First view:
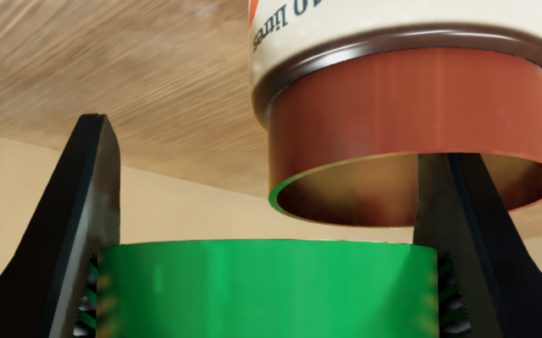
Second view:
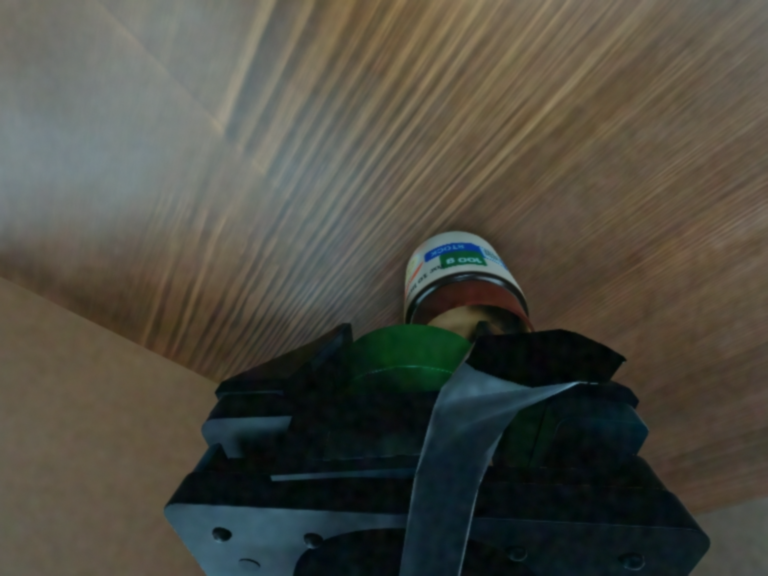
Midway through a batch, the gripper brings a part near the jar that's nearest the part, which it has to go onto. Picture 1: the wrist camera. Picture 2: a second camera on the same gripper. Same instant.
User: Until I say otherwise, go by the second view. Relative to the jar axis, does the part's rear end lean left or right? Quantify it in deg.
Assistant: Left, 1 degree

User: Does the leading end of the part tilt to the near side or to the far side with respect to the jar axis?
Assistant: Near side

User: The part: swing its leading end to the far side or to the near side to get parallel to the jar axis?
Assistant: Far side
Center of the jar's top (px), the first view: x=412, y=197
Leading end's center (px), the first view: x=267, y=252
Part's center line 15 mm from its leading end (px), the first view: x=267, y=327
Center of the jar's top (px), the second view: x=472, y=351
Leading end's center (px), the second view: x=411, y=374
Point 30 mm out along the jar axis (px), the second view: x=486, y=404
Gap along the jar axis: 10.3 mm
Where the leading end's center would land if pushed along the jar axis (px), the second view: x=411, y=358
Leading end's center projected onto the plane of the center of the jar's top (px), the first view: x=267, y=203

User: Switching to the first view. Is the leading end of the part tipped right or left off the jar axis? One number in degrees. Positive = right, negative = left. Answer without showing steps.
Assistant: 1
